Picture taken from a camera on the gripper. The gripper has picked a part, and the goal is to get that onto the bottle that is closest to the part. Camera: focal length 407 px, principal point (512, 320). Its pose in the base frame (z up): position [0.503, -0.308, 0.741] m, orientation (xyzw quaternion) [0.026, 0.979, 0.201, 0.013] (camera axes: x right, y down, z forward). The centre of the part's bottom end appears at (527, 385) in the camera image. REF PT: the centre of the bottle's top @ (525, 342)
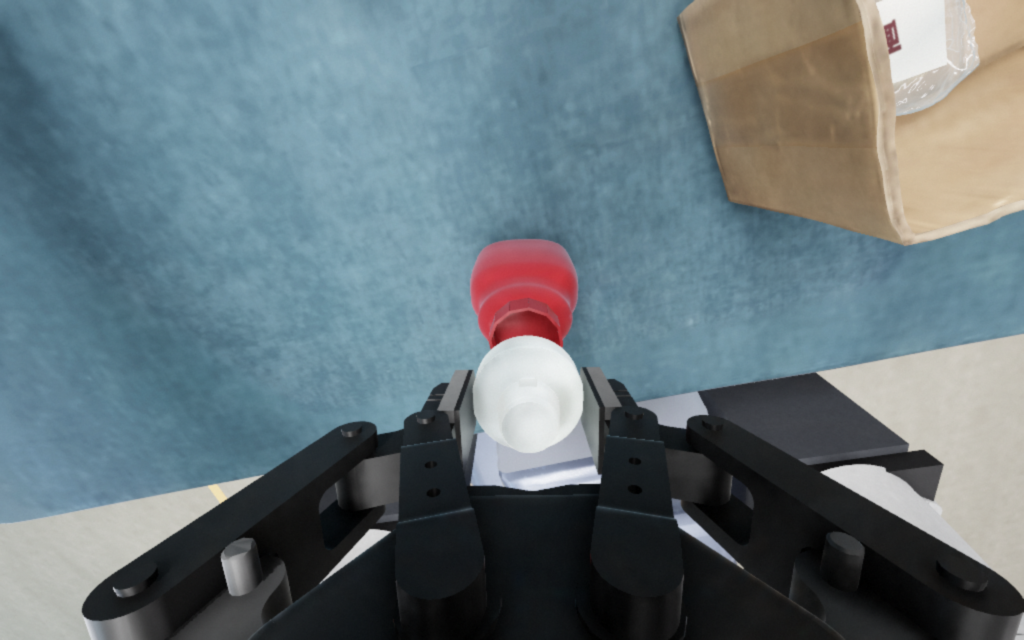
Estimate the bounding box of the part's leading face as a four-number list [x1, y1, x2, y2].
[475, 335, 578, 431]
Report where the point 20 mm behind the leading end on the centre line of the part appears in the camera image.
(528, 406)
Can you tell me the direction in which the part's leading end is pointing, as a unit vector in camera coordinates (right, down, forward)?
[0.02, -0.23, 0.97]
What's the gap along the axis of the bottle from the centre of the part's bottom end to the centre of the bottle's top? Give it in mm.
34.2 mm
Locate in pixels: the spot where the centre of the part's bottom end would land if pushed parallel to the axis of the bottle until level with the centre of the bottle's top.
(525, 346)
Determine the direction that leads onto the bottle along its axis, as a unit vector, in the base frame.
[0.00, 0.00, -1.00]
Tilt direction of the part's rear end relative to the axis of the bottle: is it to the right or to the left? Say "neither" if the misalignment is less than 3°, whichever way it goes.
neither
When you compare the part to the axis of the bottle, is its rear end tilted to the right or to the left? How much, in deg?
0°
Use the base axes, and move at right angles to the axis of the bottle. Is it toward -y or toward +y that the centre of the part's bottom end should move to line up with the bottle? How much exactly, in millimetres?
2.1 mm -y
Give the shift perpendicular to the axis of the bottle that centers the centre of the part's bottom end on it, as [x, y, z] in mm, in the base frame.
[-0.1, -2.1, 0.0]
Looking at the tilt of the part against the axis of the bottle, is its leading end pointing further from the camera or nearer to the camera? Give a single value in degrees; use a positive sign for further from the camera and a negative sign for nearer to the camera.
+10
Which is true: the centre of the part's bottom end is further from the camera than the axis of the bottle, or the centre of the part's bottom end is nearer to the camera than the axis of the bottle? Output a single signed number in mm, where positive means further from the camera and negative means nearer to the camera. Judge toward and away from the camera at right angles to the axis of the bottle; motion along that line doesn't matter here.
+2.1
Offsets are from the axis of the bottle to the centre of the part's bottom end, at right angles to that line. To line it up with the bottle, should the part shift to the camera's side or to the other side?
the camera's side
